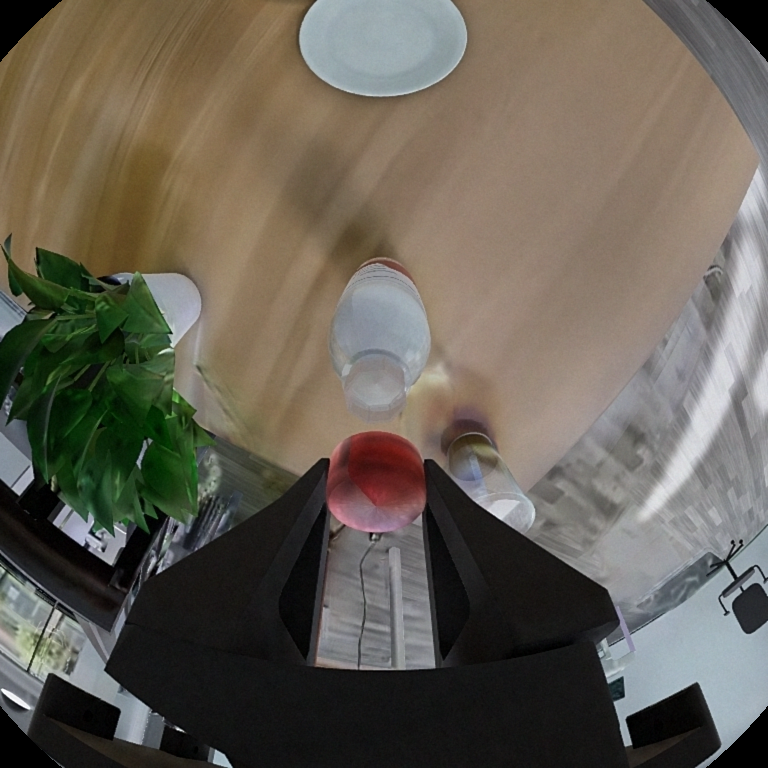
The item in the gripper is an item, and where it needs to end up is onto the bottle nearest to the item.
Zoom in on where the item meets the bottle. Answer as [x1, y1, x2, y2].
[290, 340, 500, 550]
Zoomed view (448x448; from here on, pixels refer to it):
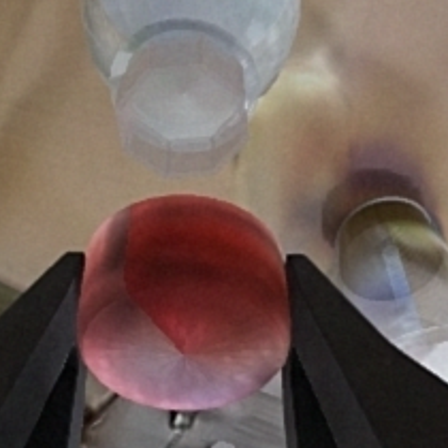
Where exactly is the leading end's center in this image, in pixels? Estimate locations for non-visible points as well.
(185, 271)
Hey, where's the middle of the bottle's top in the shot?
(181, 124)
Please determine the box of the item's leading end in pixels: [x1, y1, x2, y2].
[85, 194, 284, 334]
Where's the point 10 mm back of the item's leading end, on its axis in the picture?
(185, 318)
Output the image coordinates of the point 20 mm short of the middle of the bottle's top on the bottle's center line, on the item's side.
(178, 183)
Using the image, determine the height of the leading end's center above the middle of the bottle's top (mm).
34.6
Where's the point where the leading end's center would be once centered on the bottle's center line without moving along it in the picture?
(175, 237)
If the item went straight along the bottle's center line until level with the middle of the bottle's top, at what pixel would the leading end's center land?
(189, 154)
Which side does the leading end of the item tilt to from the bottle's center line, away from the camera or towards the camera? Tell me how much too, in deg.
3 degrees towards
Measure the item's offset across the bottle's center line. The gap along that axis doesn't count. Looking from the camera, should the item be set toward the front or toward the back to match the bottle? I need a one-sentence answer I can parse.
It should be set toward the front.
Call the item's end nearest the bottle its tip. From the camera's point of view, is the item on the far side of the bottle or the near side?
The far side
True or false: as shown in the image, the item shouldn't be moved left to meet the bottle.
False
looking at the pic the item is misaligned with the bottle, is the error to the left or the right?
to the right
